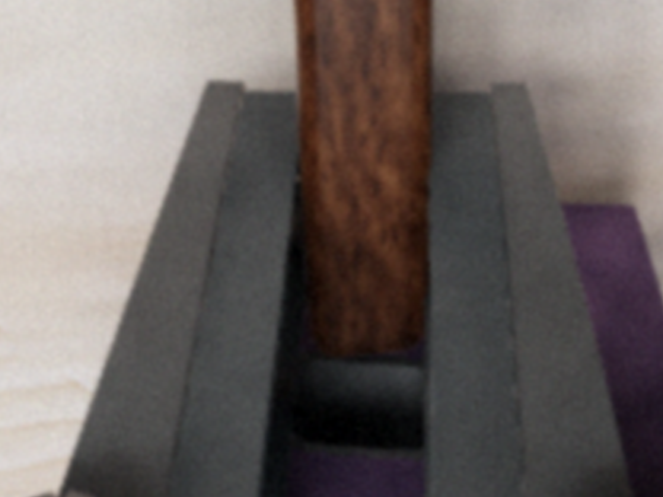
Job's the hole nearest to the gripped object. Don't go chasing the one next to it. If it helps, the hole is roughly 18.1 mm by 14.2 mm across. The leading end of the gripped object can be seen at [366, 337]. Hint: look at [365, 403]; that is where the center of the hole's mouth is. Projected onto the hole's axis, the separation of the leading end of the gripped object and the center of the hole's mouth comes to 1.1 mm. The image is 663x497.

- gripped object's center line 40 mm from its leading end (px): [362, 68]
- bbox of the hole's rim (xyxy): [284, 357, 440, 452]
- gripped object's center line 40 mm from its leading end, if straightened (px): [397, 69]
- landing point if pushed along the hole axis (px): [365, 343]

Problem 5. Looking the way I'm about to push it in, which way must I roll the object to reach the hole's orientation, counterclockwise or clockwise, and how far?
Clockwise, 8°.

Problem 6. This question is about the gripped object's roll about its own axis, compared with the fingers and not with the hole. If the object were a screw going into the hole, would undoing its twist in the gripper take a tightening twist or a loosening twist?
It would take a tightening twist of 7 degrees.

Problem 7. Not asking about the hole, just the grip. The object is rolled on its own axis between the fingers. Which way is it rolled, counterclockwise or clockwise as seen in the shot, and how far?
Counterclockwise, 7°

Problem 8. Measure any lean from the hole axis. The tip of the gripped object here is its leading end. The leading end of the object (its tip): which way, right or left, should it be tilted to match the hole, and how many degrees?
Left, 5°

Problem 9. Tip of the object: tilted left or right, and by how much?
Right by 5°

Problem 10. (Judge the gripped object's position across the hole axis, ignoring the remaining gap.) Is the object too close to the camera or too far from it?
Too far

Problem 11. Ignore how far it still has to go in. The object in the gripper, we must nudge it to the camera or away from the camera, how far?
To the camera, 10.7 mm.
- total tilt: 5°
